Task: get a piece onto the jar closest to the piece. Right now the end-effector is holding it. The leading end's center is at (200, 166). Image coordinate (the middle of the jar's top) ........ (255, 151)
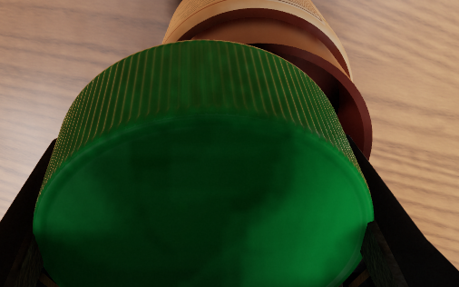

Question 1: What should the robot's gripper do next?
Swing the piece's rear end 4° left and 7° to the near side, pivoting on its leading end. Move the piece 13.8 mm right and 1.1 mm to the far side. Then slide it straight on.
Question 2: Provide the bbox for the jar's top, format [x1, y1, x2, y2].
[143, 43, 371, 235]
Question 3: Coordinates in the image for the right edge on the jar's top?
(372, 150)
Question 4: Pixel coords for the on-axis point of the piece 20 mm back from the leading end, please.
(204, 231)
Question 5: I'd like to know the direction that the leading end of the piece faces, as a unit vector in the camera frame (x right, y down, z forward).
[-0.03, -0.59, 0.81]
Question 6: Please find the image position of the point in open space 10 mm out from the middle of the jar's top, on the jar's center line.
(258, 174)
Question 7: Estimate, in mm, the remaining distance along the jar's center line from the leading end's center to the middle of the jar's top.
7.8 mm
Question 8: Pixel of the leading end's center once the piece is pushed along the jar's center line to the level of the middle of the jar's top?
(202, 148)
